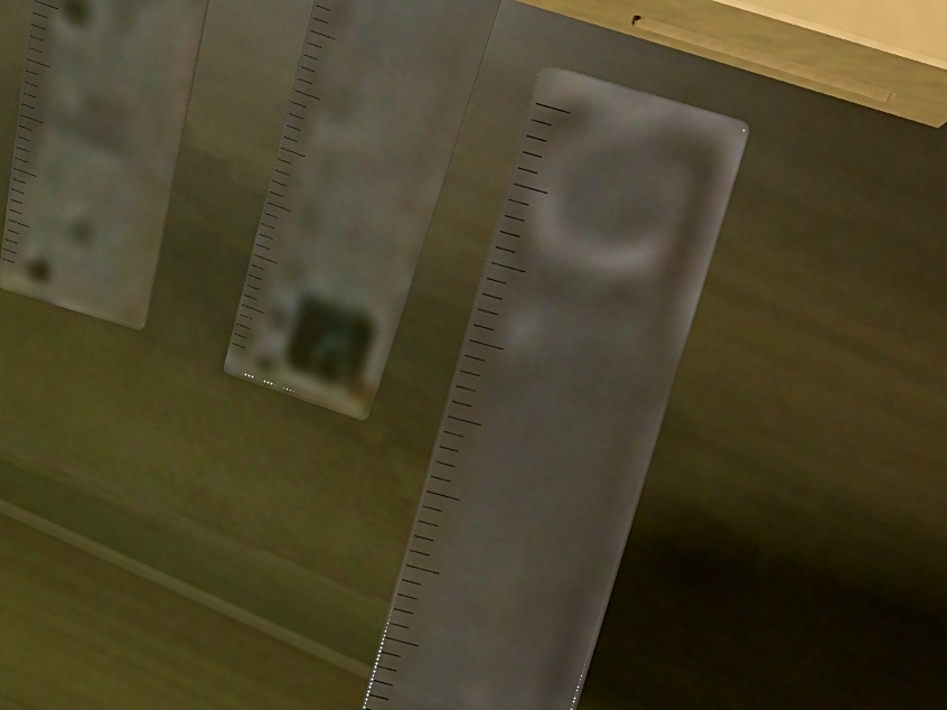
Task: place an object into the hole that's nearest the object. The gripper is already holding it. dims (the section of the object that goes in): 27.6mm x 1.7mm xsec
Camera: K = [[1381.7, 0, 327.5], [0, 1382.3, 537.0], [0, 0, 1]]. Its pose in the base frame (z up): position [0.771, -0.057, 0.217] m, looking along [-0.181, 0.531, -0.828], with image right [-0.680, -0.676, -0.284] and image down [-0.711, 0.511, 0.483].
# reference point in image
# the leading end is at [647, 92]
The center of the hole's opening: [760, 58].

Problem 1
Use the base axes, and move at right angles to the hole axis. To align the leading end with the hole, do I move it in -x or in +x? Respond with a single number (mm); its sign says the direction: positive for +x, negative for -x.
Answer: -6.9

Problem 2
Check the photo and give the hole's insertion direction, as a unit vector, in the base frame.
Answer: [0.48, -0.77, -0.42]

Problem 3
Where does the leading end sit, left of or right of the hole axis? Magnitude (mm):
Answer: left, 11.2 mm

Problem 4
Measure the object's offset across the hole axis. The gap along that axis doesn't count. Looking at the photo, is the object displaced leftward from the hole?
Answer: Yes

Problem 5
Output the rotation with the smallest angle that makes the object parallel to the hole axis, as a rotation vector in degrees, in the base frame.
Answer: [0, 2, -3]

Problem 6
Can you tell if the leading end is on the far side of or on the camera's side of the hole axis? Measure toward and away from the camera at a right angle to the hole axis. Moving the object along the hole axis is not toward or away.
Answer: far side

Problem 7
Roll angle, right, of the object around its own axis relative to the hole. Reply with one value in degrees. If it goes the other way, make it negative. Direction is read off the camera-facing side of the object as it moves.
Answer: 11

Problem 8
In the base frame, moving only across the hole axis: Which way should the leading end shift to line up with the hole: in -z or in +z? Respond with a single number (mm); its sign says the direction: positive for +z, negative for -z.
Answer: 10.4

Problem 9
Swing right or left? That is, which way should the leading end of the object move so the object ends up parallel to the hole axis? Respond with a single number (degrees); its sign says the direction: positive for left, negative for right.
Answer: -4

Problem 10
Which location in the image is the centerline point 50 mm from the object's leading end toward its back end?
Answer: [534, 479]

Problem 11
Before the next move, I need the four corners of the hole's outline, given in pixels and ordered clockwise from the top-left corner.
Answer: [632, 13], [897, 93], [888, 102], [631, 25]

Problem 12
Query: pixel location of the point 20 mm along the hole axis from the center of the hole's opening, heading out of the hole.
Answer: [698, 227]

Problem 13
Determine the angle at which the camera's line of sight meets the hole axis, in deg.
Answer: 75°

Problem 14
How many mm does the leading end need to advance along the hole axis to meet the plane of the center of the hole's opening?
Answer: 4.8 mm

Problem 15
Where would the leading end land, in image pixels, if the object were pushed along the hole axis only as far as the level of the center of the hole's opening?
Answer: [660, 54]
